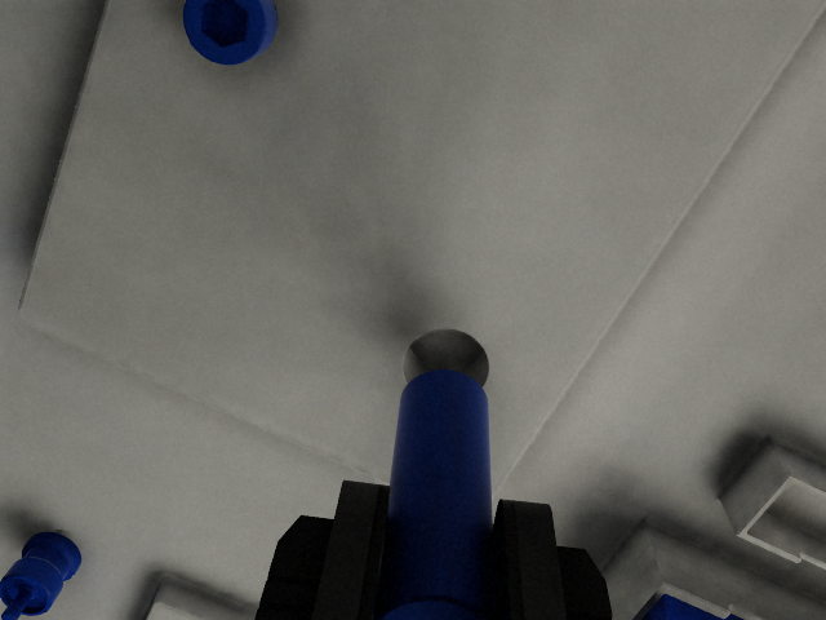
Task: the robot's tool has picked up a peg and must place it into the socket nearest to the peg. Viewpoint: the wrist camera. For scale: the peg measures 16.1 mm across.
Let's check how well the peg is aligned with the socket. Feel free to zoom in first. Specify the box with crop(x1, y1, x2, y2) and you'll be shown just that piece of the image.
crop(250, 120, 750, 620)
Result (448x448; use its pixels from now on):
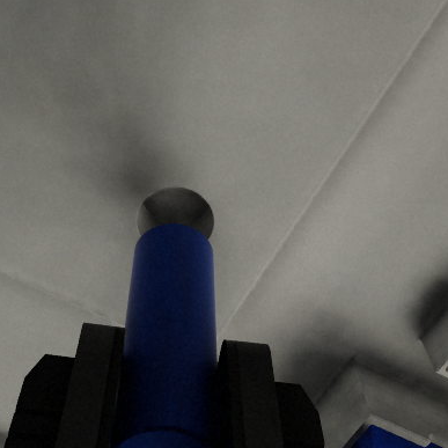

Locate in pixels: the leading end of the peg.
x=173, y=254

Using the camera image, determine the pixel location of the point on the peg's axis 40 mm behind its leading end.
x=166, y=415

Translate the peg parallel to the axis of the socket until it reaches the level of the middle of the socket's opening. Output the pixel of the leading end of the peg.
x=175, y=222

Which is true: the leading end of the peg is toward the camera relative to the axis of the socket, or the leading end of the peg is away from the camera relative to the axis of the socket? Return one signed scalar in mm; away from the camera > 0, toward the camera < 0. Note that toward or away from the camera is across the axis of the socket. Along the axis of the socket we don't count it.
0.2

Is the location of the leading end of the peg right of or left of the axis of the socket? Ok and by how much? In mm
Right, 0.2 mm

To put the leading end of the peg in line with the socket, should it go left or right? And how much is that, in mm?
Left, 0.2 mm

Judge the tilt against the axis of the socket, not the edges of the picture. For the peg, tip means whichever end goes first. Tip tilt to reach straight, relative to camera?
6° away from the camera.

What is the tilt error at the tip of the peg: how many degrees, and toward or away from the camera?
6° toward the camera
